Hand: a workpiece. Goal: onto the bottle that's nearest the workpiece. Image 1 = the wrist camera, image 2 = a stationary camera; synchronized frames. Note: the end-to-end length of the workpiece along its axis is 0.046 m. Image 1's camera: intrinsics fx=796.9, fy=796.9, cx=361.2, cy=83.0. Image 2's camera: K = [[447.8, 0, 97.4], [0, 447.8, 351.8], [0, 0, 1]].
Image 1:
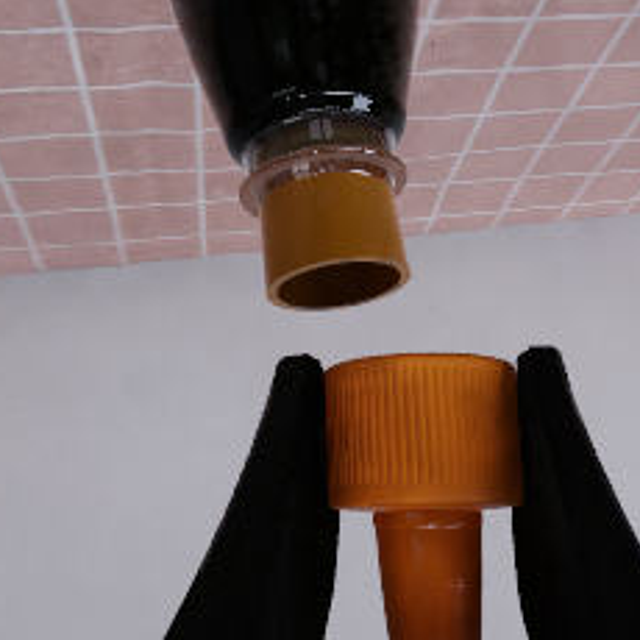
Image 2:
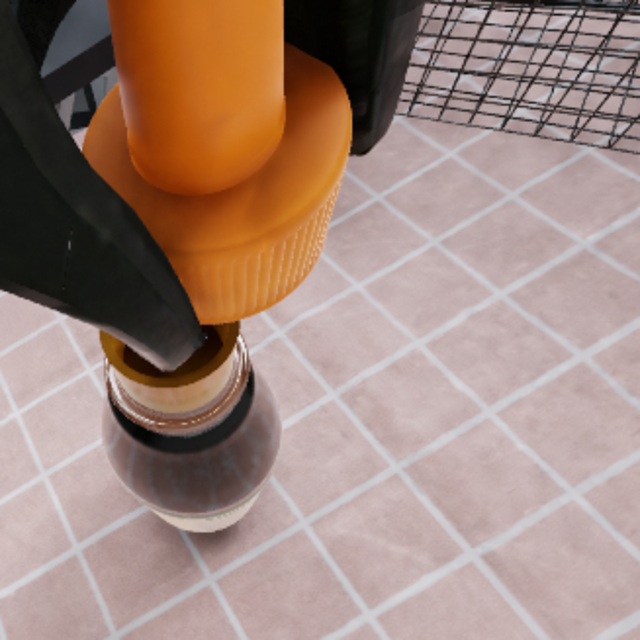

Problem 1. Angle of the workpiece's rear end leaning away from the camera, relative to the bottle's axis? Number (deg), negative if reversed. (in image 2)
-7.6

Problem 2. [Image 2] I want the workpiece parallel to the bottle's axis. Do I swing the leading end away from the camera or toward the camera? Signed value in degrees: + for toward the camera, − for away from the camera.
+7.6

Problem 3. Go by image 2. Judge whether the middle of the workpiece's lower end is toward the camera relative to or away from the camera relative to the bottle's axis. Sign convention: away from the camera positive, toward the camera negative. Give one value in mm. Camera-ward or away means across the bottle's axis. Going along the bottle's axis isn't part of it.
+6.5

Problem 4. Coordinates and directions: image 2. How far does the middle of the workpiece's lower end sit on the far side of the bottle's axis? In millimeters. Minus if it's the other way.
+6.5

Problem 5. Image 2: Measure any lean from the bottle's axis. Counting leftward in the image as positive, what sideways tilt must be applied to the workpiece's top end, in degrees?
-4.0°
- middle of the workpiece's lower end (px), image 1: (419, 371)
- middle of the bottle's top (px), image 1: (339, 285)
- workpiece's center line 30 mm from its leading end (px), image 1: (429, 588)
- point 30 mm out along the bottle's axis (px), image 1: (366, 475)
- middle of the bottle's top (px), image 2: (166, 322)
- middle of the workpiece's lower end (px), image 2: (212, 227)
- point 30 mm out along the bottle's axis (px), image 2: (142, 206)
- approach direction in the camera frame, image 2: [0.23, 0.41, 0.88]
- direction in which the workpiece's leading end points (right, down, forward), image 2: [0.30, 0.28, 0.91]
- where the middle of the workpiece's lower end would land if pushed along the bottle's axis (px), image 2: (212, 285)
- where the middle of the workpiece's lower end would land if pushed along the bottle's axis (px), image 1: (401, 276)
